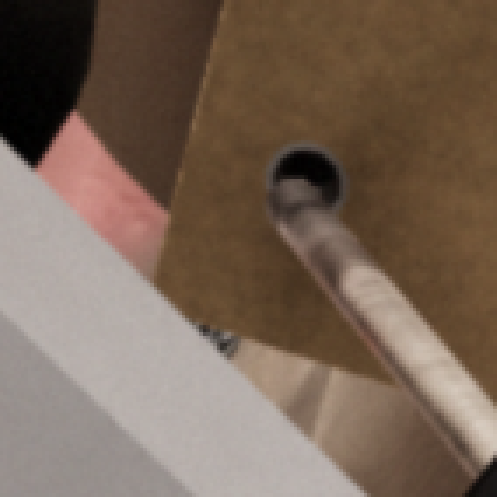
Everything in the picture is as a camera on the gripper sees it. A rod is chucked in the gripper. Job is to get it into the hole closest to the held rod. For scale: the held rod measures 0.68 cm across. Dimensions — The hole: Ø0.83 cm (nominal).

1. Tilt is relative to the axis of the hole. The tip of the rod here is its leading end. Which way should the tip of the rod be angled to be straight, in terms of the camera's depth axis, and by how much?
Away from the camera, 6°
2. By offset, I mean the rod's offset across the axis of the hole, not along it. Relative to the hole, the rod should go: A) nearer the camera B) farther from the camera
A
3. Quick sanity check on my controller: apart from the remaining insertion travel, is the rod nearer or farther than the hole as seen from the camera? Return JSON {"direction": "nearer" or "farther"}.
{"direction": "farther"}
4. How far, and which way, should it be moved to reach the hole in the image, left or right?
2 mm right
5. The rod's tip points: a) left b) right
a
